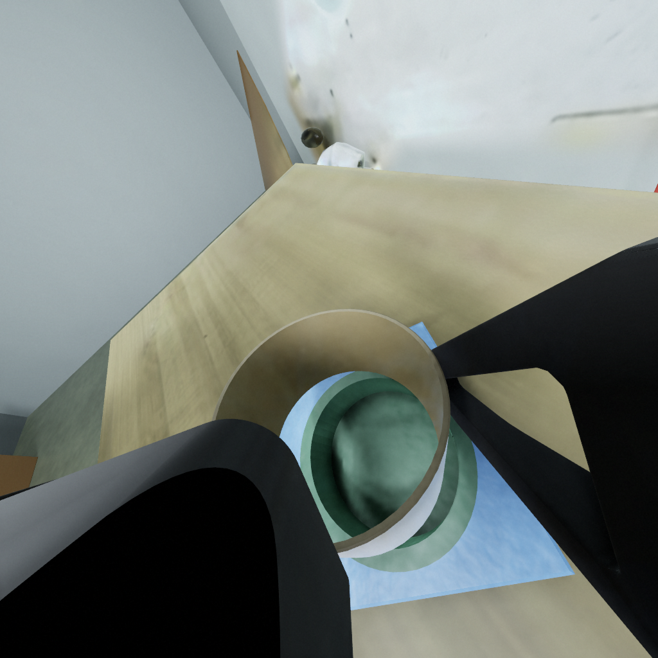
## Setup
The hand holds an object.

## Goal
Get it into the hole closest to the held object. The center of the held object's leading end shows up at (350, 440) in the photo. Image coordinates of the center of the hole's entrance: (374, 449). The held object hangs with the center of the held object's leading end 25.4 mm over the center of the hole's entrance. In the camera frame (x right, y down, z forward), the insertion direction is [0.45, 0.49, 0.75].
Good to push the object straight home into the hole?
Not yet. Swing the object's tail end 13 deg down in the image and 4 deg away from the camera, pivoting on its leading end. Move the object 4.0 mm toward the camera. Then slide it straight in.

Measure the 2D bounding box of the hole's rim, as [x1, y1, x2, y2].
[310, 378, 458, 549]

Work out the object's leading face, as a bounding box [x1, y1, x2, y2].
[273, 368, 443, 557]

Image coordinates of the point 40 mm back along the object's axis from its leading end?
(324, 401)

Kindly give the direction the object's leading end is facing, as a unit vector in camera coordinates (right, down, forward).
[0.30, 0.67, 0.68]

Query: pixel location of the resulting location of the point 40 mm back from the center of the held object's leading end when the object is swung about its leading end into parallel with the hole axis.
(307, 424)

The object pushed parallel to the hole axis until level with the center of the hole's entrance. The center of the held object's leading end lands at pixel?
(367, 446)
